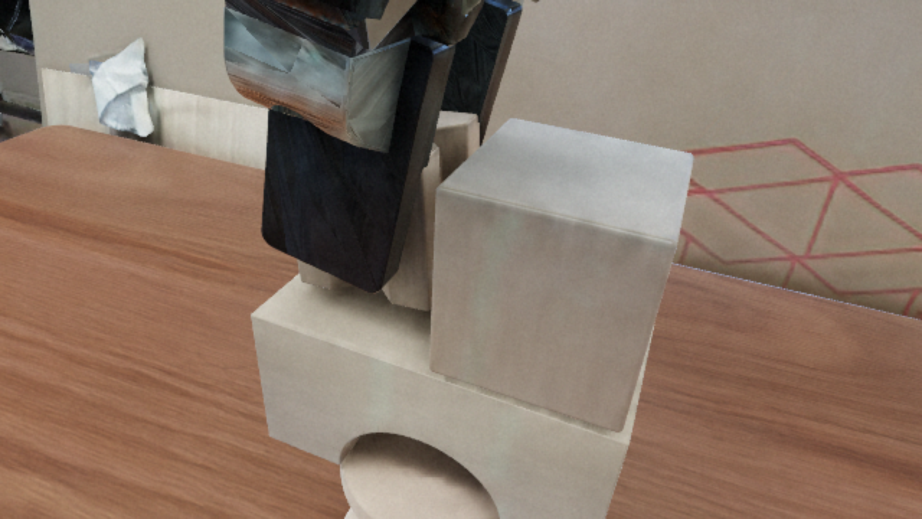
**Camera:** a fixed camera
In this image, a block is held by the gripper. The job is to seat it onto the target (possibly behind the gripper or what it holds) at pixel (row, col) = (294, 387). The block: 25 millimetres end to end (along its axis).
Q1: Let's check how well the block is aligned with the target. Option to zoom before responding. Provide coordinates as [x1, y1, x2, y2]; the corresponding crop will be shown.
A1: [120, 90, 540, 510]
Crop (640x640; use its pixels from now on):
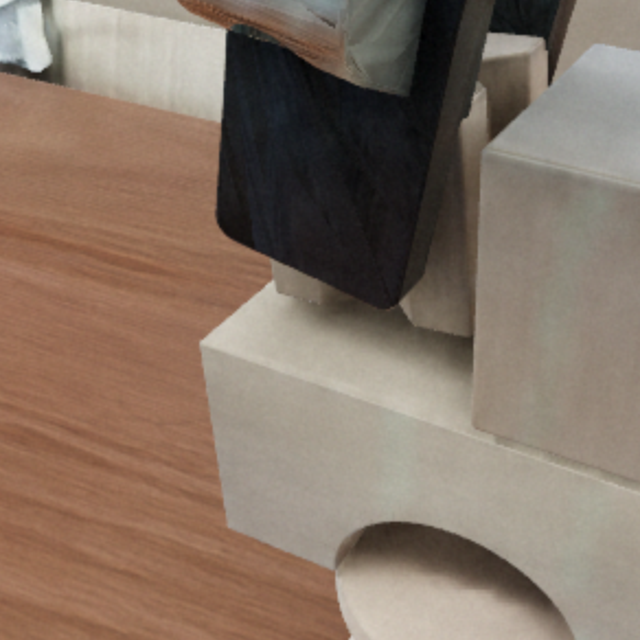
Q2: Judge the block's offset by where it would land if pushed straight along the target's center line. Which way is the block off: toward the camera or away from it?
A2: Away from the camera, 6.4 mm.
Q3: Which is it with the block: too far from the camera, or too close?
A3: Too far from the camera, 6.4 mm.
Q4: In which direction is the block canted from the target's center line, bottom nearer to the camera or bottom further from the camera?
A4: nearer
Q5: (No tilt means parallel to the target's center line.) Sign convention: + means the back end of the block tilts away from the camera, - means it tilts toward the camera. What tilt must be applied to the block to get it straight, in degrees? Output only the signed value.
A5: -3.1
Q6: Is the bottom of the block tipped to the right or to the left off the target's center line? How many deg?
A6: right, 4.2°
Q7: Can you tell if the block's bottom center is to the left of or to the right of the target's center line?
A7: right
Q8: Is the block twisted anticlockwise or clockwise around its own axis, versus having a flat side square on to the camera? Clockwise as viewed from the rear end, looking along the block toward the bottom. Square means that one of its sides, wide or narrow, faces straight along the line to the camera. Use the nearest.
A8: clockwise
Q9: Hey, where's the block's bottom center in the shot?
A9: (419,262)
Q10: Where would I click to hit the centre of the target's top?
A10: (407,311)
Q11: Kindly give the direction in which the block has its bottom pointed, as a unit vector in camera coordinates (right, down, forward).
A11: [0.01, 0.86, 0.51]
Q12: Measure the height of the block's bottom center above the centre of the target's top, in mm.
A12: 2.4 mm
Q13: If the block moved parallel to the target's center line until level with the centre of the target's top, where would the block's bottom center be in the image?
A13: (419,278)
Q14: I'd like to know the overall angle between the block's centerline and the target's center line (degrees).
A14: 5.3°
